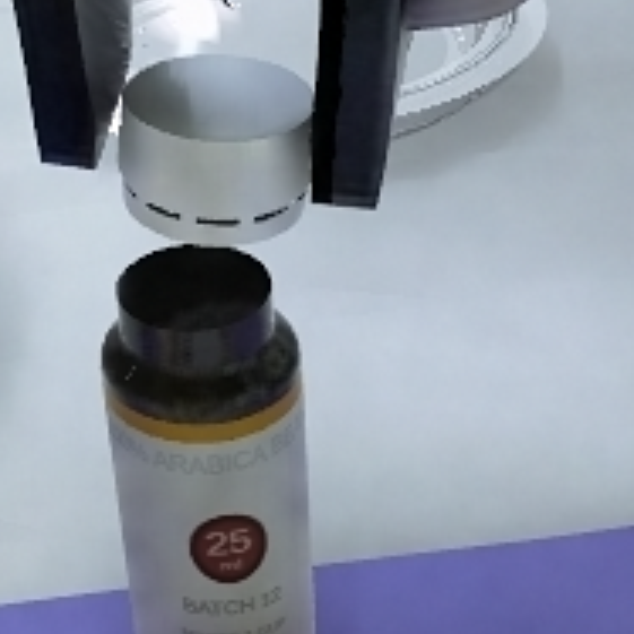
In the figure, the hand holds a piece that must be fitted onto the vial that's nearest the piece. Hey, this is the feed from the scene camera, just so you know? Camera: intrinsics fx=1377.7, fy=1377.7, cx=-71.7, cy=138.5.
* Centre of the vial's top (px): [192, 285]
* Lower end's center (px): [212, 197]
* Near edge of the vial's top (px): [195, 330]
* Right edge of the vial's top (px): [272, 280]
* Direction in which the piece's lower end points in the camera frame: [0.06, 0.87, 0.49]
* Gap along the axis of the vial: 10.8 mm
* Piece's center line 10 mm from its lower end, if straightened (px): [206, 120]
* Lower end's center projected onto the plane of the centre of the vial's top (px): [219, 275]

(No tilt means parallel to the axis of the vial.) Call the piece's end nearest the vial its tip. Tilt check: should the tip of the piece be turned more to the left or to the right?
right

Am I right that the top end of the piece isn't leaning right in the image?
No

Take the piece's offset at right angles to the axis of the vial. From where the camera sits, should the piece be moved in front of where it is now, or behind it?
in front

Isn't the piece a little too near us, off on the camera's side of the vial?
No

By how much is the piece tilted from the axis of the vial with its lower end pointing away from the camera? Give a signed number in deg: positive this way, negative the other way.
+2
